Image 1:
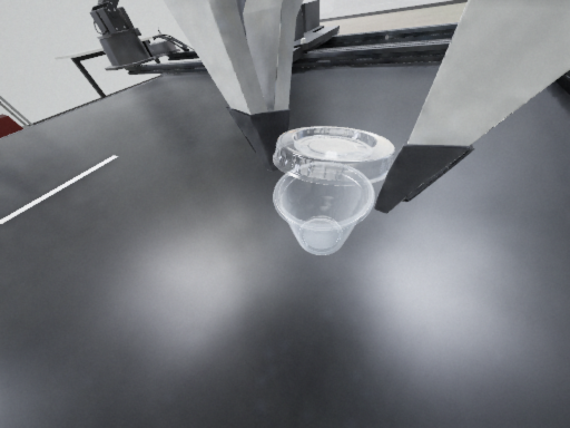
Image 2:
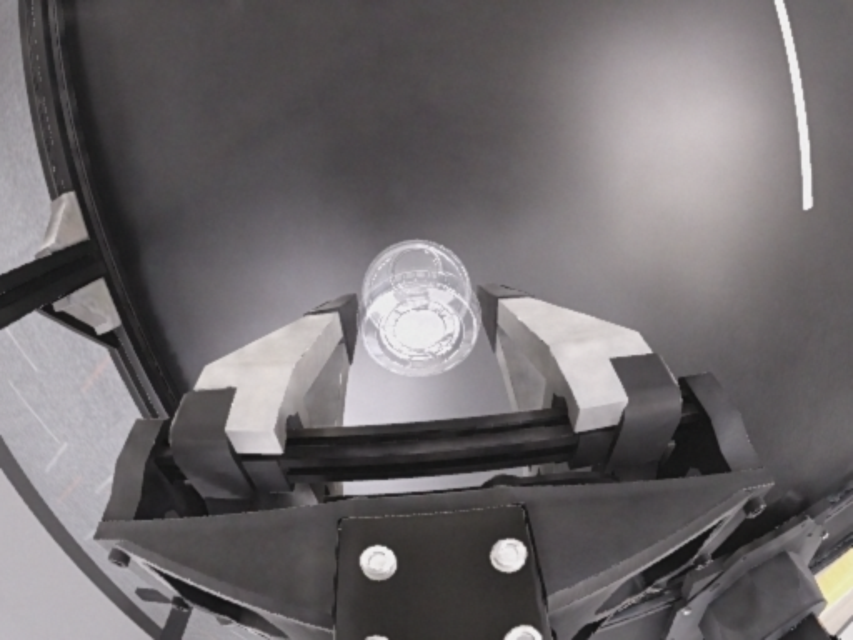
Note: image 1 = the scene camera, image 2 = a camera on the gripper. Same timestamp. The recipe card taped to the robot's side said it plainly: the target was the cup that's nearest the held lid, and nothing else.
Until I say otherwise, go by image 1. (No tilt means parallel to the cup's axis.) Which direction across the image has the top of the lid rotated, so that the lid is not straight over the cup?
Right
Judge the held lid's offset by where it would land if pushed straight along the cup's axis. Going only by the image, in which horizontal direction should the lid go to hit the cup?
Leftward
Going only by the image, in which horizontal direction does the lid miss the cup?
Rightward
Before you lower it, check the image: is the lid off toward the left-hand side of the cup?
No
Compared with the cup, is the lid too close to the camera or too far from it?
Too far
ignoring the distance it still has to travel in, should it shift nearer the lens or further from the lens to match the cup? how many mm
nearer the lens, 6 mm
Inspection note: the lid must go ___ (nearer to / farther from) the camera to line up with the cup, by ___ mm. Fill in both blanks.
Nearer to, 6 mm
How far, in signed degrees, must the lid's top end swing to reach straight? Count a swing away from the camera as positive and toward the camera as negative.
-12.5°
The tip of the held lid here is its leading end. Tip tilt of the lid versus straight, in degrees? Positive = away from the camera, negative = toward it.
-12.5°
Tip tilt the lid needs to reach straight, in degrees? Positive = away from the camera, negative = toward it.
+12.5°
